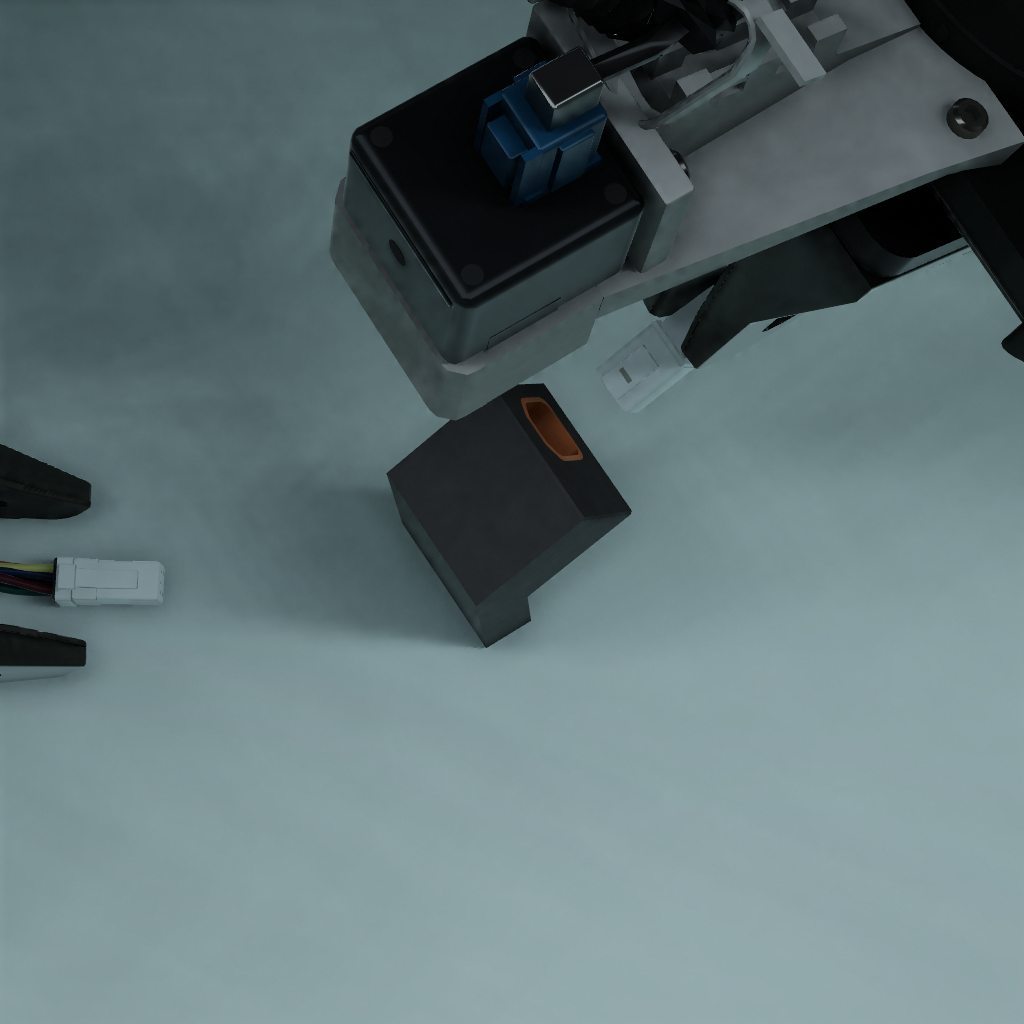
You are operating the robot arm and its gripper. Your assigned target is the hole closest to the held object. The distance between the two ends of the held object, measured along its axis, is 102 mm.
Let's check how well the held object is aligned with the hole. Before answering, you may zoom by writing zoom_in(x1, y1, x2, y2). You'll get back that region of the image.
zoom_in(490, 280, 740, 530)
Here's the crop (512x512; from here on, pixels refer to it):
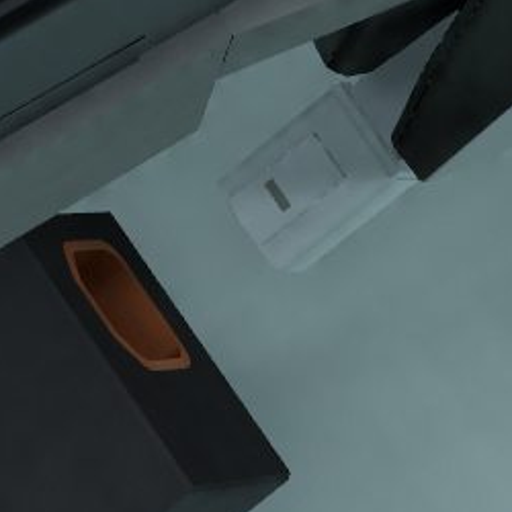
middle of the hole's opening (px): (127, 304)
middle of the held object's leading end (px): (260, 225)
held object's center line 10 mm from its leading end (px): (348, 155)
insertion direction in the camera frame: [-0.72, 0.59, 0.37]
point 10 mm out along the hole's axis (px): (211, 235)
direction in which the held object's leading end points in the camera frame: [-0.74, 0.58, 0.35]
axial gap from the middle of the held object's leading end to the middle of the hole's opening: 0.0143 m
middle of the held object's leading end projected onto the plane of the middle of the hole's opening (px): (138, 325)
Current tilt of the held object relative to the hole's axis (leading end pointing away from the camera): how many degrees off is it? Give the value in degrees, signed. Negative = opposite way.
-1
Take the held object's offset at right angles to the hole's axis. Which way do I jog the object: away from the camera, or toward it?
away
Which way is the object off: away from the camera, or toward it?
toward
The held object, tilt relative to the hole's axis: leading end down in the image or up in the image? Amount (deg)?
1° up
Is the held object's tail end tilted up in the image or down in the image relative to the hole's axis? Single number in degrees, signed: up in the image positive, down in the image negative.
-1
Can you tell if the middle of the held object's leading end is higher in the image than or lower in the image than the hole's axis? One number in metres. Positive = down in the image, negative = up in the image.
0.0020
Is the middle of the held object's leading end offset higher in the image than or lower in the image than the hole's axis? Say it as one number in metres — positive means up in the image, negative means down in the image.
-0.0020
